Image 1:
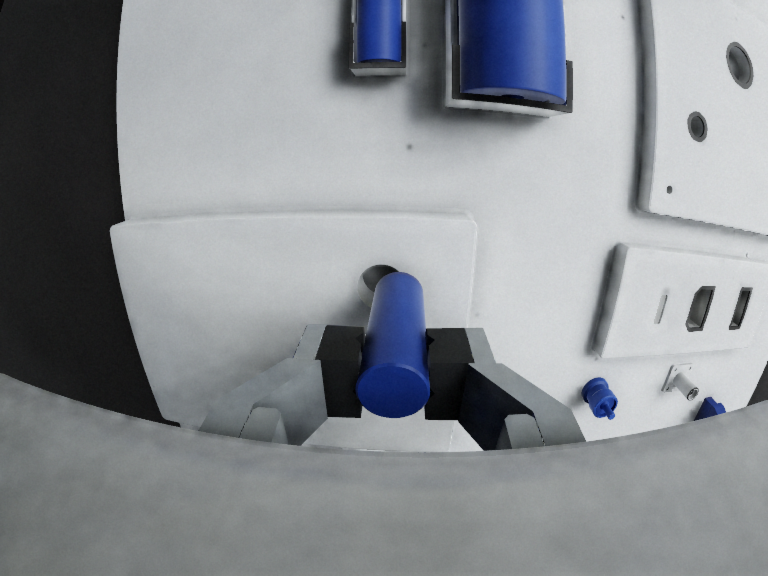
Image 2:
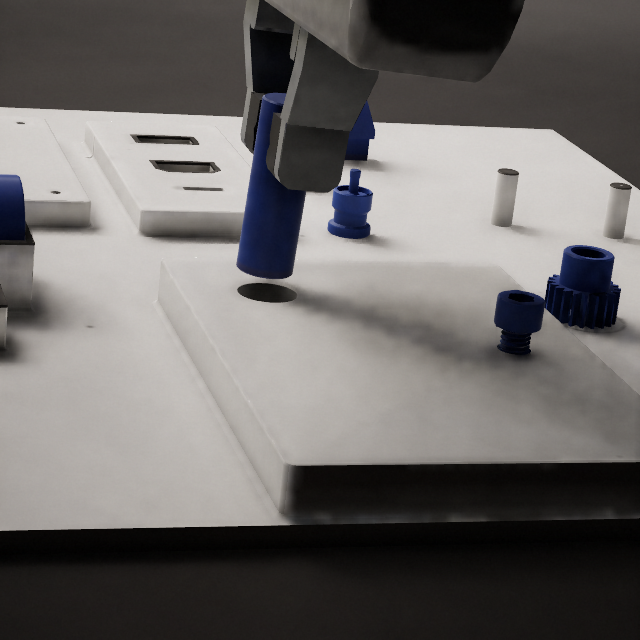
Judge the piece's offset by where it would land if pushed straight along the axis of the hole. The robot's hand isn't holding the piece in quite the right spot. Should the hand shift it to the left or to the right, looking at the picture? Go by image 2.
It should shift it to the right.
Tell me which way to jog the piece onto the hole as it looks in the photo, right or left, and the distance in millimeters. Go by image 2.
Right, 2 millimeters
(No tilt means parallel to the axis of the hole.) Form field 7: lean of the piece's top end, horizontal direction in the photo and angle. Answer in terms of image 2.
Right, 3°
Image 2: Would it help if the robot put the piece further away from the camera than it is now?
No
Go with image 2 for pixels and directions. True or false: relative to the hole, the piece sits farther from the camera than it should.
True
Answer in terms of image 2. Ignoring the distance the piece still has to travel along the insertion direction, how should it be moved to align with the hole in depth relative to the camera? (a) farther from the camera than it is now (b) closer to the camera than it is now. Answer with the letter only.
b
